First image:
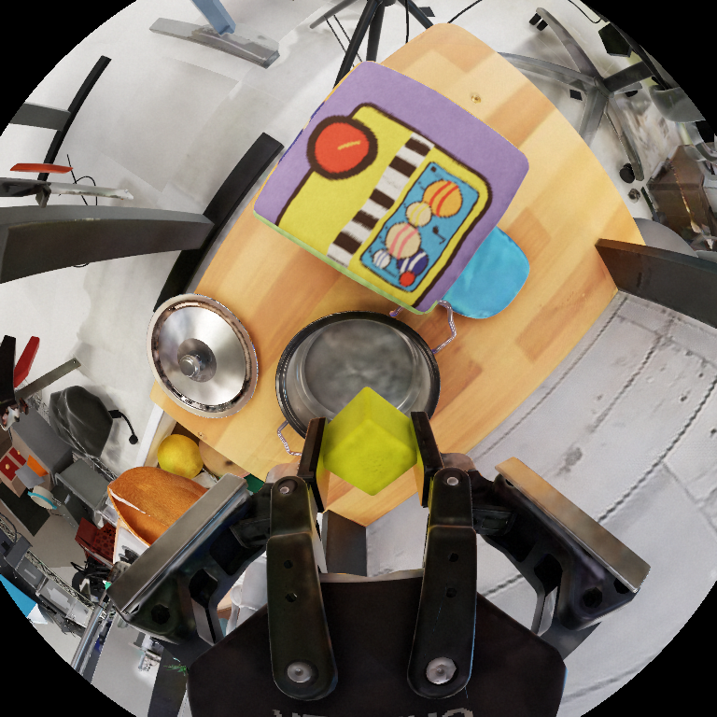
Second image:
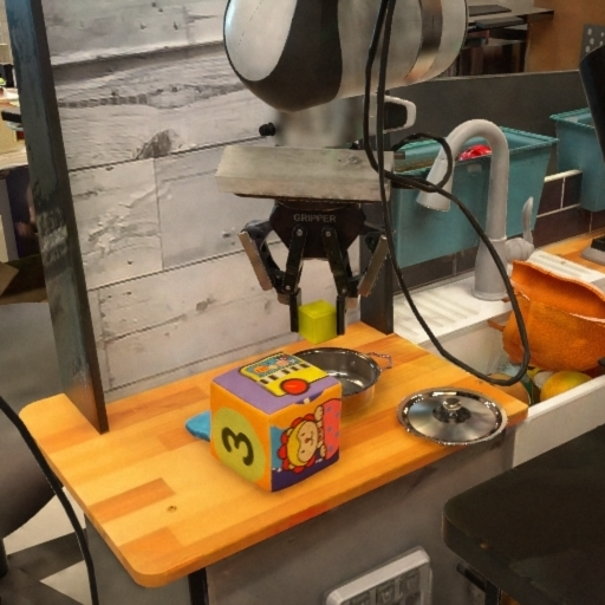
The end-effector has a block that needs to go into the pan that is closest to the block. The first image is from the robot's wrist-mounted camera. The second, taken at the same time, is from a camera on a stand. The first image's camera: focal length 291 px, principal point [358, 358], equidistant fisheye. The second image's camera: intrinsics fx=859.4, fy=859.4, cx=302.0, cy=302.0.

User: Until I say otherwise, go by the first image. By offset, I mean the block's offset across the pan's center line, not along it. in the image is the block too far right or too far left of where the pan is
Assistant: too far right
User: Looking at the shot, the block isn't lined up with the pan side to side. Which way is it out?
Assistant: Right
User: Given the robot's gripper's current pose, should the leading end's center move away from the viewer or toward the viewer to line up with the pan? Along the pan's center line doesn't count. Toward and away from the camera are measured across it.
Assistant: Away
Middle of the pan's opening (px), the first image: [357, 393]
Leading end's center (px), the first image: [369, 422]
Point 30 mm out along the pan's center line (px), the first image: [356, 422]
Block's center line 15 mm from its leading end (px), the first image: [369, 442]
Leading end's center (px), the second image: [318, 335]
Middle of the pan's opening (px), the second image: [327, 370]
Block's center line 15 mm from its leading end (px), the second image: [318, 321]
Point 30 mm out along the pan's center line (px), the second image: [327, 342]
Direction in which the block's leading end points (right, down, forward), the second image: [0.03, 0.91, 0.42]
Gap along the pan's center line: 39.7 mm
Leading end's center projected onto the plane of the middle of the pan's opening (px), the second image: [319, 373]
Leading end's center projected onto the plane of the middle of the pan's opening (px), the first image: [367, 383]
